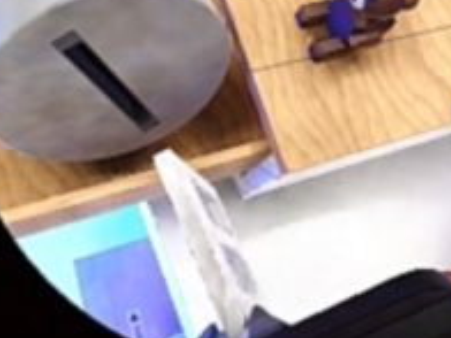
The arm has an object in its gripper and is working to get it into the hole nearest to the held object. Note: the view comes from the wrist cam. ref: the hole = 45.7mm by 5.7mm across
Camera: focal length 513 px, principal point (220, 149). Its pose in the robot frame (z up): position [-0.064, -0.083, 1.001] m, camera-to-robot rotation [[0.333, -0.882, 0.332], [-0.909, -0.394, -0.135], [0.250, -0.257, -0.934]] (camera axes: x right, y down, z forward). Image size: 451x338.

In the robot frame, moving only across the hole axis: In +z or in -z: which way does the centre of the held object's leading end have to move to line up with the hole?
+z
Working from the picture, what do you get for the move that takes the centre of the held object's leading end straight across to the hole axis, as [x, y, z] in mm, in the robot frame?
[-5.5, 14.1, 13.8]
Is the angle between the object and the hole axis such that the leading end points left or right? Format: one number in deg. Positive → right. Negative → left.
-1
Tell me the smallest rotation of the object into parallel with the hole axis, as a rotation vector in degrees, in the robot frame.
[-3, 3, -2]
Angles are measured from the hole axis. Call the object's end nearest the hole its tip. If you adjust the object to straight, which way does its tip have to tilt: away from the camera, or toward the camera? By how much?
Away from the camera, 5 degrees
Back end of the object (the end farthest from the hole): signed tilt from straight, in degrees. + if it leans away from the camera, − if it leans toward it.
5°
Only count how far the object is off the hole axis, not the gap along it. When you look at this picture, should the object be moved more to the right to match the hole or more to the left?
left
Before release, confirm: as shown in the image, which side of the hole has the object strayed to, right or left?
Right
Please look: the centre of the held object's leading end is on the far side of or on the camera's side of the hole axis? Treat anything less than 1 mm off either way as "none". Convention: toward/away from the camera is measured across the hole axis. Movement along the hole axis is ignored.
Far side
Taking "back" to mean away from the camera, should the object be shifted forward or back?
forward
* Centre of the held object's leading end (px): (187, 174)
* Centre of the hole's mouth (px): (114, 89)
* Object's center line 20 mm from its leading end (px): (213, 234)
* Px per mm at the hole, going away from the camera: 2.2
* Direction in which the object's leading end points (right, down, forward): [-0.40, -0.83, 0.38]
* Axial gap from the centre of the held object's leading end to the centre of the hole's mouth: 25.5 mm
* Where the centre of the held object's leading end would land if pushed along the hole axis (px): (159, 108)
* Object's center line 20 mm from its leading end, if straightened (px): (211, 233)
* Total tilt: 5°
